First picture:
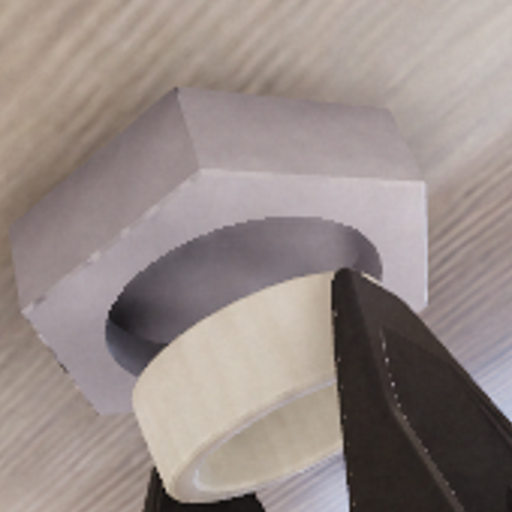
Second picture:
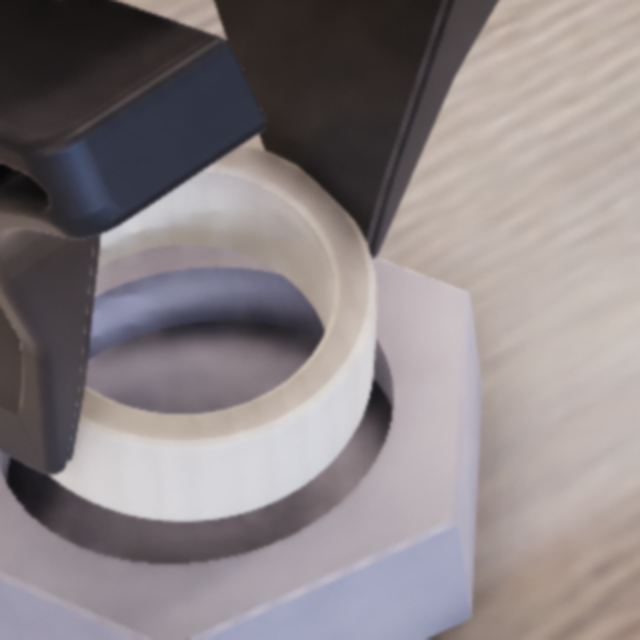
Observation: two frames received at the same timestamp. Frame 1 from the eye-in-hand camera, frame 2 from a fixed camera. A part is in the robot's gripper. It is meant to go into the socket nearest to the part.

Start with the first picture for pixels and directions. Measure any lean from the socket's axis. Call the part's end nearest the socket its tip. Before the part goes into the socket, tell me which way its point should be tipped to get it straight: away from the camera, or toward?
Away
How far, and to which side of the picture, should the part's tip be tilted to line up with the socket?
8° to the right
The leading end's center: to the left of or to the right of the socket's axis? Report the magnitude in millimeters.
0.0 mm
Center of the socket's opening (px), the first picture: (248,310)
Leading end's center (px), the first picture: (261,351)
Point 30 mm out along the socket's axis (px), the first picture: (302,482)
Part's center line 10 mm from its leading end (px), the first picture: (288,407)
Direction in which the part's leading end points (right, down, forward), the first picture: [-0.43, -0.80, 0.42]
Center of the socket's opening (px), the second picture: (193,411)
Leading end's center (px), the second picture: (184,363)
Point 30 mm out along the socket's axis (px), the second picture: (157,223)
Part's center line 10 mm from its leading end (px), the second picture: (183,311)
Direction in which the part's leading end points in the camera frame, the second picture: [0.03, 0.60, 0.80]
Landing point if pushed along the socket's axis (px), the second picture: (193,411)
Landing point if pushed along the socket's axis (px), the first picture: (248,310)
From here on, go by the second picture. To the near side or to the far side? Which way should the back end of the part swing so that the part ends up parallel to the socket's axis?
Far side
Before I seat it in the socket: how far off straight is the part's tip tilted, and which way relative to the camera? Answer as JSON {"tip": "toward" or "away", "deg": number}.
{"tip": "away", "deg": 10}
